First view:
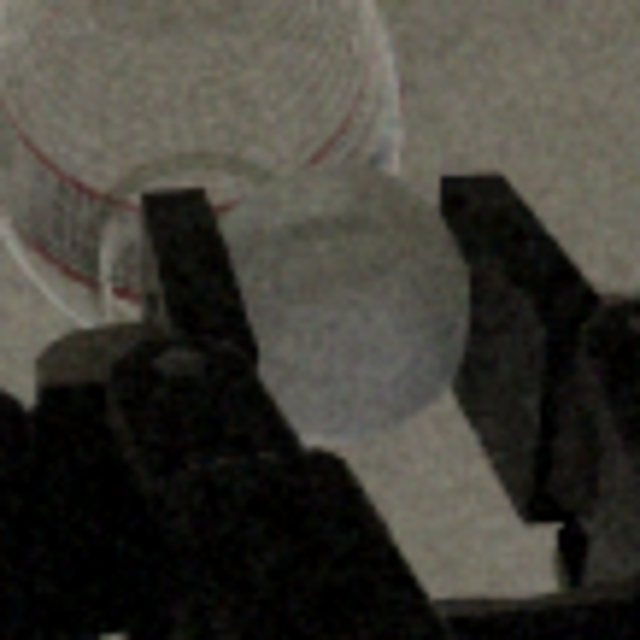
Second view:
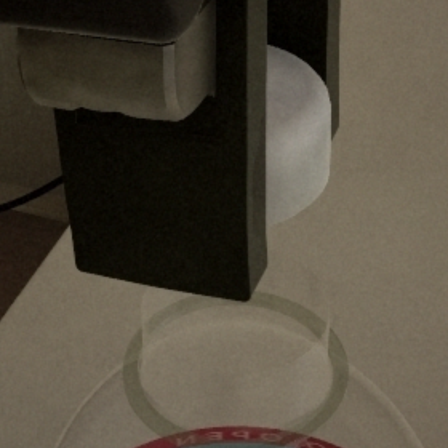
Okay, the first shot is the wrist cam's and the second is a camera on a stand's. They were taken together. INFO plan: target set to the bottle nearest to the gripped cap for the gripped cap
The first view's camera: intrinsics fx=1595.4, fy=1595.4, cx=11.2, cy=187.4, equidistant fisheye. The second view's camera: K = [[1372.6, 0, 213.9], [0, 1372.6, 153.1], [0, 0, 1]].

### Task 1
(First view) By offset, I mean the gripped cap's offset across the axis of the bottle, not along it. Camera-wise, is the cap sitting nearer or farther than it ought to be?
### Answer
nearer
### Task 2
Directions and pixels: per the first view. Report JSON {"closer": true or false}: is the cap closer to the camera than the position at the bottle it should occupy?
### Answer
{"closer": true}
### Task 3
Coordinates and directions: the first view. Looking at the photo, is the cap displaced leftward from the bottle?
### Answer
No
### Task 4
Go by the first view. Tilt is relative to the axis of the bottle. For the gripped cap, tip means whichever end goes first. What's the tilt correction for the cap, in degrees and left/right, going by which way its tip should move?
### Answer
5° right
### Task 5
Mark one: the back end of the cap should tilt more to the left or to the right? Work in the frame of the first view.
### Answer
left
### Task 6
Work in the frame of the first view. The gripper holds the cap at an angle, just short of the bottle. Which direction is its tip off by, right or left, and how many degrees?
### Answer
Left, 5 degrees
